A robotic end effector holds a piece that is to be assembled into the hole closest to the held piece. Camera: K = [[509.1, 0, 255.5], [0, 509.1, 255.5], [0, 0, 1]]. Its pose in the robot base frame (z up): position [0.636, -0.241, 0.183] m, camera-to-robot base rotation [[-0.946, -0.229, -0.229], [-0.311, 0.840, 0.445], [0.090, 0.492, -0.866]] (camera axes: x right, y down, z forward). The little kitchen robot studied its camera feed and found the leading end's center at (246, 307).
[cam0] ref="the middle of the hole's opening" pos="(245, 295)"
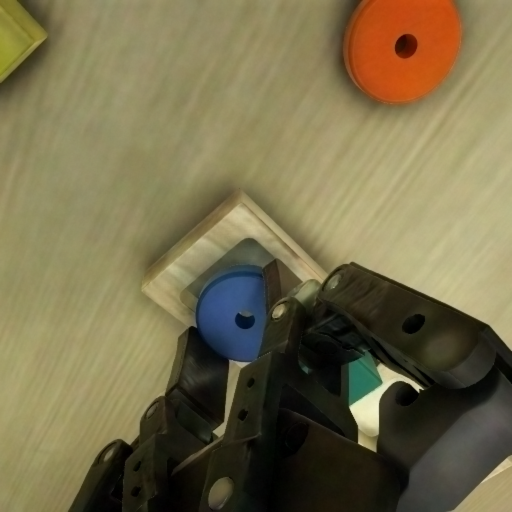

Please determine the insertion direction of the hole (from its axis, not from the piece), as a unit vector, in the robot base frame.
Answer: [0.00, 0.00, -1.00]

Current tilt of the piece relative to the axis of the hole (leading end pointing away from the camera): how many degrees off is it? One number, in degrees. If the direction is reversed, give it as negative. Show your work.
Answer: Leading end at (246, 307)
10 mm back along its center line: (244, 319)
If it were straight, that would be at (248, 323)
The difference has a component of 3.8 px nearer to the camera
At about 2.15 px/mm, that's 3.8 / 2.15 = 1.8 mm
Its back end leans asin(1.8 / 10) = 10° that way, so its leading end points further from the camera
Final answer: 10

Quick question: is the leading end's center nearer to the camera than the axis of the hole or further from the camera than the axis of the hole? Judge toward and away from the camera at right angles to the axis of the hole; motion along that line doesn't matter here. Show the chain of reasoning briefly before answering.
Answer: Leading end at (246, 307), hole at (245, 295)
Gap along the axis ≈ 6.0 mm
Pushed straight in, it lands at (245, 299)
Its miss has a component of 3.2 px further from the camera
Scale that way ≈ 2.07 px/mm
Offset = 3.2 / 2.07 = 1.5 mm
Final answer: Further

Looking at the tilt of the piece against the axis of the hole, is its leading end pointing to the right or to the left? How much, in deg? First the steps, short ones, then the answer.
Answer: Leading end at (246, 307)
10 mm back along its center line: (244, 319)
If it were straight, that would be at (248, 323)
The difference has a component of 3.5 px to the left
At about 2.68 px/mm, that's 3.5 / 2.68 = 1.3 mm
Its back end leans asin(1.3 / 10) = 7° that way, so its leading end points to the right
Final answer: 7° right

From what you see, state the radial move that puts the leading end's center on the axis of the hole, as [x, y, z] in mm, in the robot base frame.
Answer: [0.5, -1.5, 0.0]

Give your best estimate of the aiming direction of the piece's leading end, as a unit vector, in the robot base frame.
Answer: [-0.19, 0.11, -0.98]

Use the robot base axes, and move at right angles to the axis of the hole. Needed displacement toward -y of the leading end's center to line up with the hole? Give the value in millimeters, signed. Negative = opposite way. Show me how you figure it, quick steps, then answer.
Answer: Move to the right ≈ 0.2 mm, along [-0.92, -0.40, 0.00]
Move further from the camera ≈ -1.6 mm, along [-0.40, 0.92, 0.00]
y: 0.2 × -0.4 + -1.6 × 0.92 = -1.6 mm
Final answer: 1.6

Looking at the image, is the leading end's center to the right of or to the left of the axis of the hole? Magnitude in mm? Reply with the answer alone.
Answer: 0.2 mm left

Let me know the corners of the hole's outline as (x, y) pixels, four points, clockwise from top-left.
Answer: (175, 296), (249, 233), (314, 295), (242, 350)

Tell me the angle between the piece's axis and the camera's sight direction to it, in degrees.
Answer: 26

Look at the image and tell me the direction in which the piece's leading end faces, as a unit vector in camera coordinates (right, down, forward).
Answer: [0.06, -0.34, 0.94]

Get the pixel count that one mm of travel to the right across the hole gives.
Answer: 2.5
